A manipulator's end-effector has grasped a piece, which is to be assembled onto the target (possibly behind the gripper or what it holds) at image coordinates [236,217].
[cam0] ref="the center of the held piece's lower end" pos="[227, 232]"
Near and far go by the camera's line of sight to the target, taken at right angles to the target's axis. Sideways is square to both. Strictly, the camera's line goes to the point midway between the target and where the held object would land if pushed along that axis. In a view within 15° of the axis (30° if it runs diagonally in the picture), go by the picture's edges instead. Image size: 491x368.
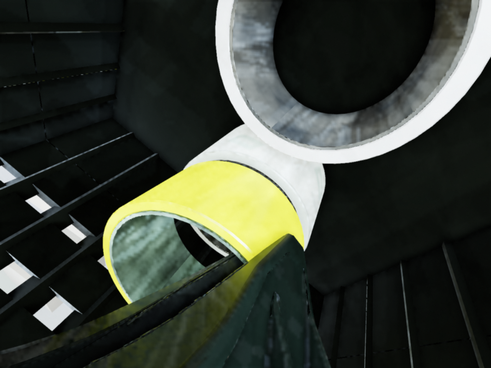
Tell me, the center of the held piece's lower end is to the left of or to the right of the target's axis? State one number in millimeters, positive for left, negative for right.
-0.7
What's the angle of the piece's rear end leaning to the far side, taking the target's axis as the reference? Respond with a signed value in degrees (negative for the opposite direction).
-9
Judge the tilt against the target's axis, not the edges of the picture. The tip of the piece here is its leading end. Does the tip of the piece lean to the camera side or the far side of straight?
It leans to the far side, by 9°.
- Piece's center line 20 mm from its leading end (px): [211, 254]
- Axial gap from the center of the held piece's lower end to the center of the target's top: 12.5 mm
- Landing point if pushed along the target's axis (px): [237, 219]
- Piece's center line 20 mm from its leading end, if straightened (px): [209, 257]
